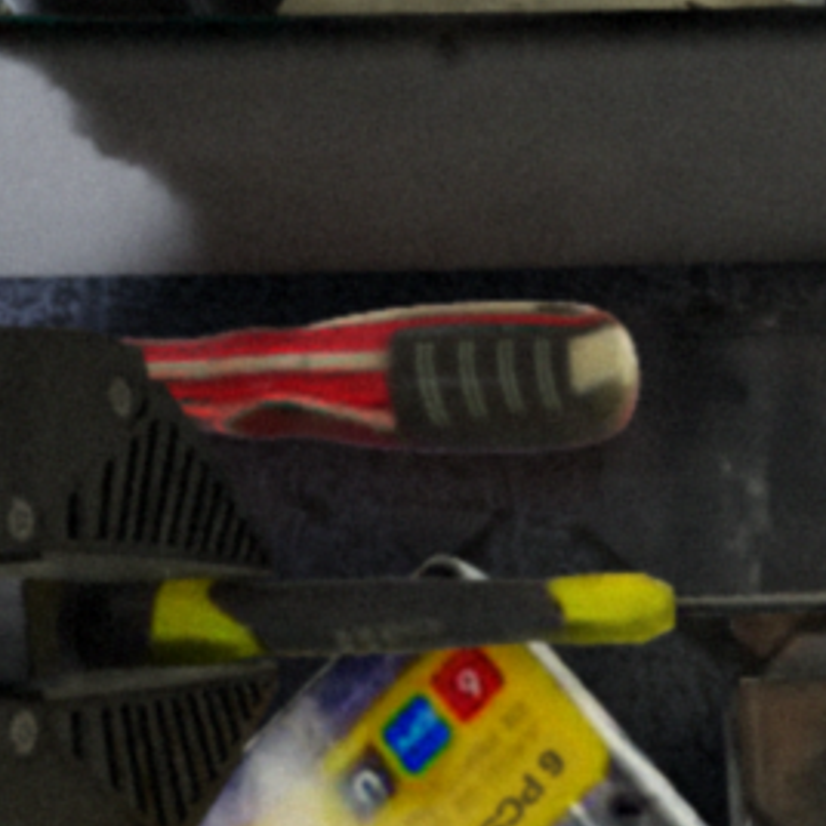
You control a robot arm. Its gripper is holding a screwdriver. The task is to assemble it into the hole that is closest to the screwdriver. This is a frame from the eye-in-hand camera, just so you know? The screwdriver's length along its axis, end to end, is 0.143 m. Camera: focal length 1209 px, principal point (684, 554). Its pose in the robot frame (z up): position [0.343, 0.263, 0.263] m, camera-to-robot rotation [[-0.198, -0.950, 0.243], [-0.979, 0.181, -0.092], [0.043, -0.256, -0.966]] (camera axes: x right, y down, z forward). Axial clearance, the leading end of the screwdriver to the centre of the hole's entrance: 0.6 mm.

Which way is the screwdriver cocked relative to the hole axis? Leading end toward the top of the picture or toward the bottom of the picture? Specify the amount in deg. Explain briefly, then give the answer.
Leading end at (91, 625)
50 mm back along its center line: (401, 616)
If it were straight, that would be at (401, 613)
The difference has a component of 3.5 px toward the bottom of the picture
At about 6.05 px/mm, that's 3.5 / 6.05 = 0.6 mm
Its back end leans asin(0.6 / 50) = 1° that way, so its leading end points toward the top of the picture
Final answer: 1 degree up

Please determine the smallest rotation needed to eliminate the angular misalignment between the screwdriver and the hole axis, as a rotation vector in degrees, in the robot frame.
[0, 0, 1]

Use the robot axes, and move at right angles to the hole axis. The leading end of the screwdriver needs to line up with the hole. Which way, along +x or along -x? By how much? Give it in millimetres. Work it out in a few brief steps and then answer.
Move toward the bottom of the picture ≈ -0.2 mm, along [-0.97, 0.15, -0.22]
Move to the far side ≈ -2.7 mm, along [0.21, -0.03, -0.98]
x: -0.2 × -0.97 + -2.7 × 0.21 = -0.4 mm
Final answer: 0.4 mm -x

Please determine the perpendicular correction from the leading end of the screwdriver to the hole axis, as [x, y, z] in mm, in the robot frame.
[-0.4, 0.1, 2.7]
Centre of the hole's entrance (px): (80, 624)
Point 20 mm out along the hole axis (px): (207, 619)
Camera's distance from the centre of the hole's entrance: 21.8 cm
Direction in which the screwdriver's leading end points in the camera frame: [-1.00, 0.03, -0.05]
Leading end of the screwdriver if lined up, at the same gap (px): (84, 624)
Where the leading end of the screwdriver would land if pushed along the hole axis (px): (88, 625)
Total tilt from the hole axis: 1 degree
